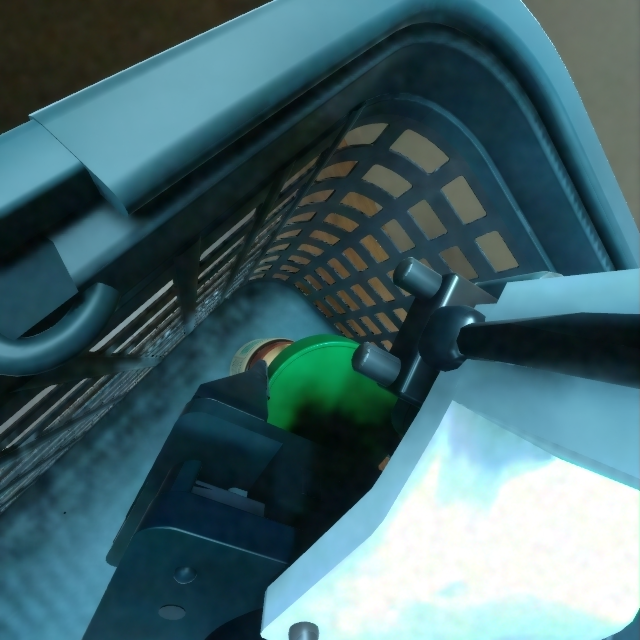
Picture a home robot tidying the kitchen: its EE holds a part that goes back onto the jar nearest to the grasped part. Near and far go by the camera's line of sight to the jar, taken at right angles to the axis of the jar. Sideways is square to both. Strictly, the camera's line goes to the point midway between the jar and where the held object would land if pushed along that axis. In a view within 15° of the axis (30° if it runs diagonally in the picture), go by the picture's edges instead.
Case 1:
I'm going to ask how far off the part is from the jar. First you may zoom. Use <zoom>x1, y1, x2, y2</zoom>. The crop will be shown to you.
<zoom>200, 240, 450, 490</zoom>
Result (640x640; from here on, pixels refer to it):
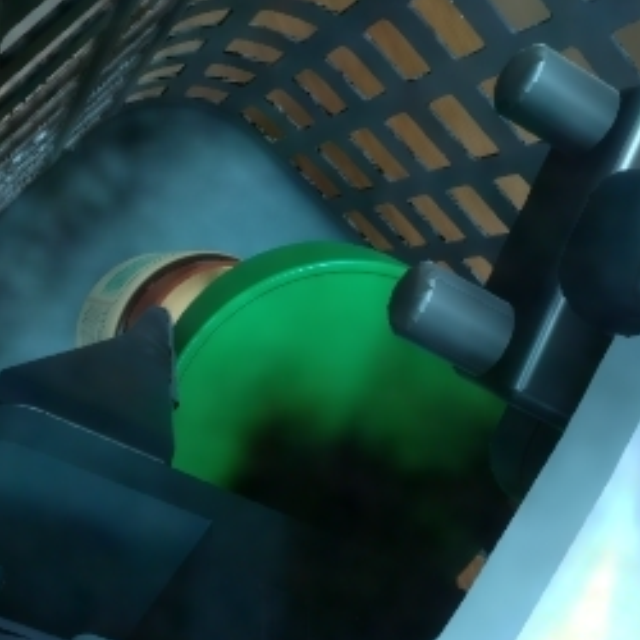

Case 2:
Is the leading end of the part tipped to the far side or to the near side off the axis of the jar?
far side

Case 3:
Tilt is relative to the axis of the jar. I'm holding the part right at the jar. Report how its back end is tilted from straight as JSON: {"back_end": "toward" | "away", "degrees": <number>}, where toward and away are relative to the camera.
{"back_end": "toward", "degrees": 12}

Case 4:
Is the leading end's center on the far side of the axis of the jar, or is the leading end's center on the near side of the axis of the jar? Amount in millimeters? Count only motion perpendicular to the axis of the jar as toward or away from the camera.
near side, 14.9 mm

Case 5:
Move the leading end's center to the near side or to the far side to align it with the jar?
far side

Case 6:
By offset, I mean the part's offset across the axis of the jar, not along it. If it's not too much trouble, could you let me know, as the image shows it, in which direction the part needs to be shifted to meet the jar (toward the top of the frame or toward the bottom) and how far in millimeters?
Toward the top of the frame, 5.2 mm

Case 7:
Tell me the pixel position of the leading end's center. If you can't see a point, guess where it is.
(318, 407)

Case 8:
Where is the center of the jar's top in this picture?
(230, 355)

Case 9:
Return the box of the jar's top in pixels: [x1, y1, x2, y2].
[136, 261, 313, 453]

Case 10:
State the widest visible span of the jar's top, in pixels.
195 px

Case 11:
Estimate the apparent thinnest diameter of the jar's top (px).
173 px

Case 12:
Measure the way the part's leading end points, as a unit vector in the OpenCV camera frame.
[-0.20, -0.07, 0.98]

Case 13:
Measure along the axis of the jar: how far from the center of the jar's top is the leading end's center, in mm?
86.1 mm

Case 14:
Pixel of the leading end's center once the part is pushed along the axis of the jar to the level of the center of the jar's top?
(181, 358)

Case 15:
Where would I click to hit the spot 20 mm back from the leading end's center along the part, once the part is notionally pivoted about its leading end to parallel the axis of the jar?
(373, 427)
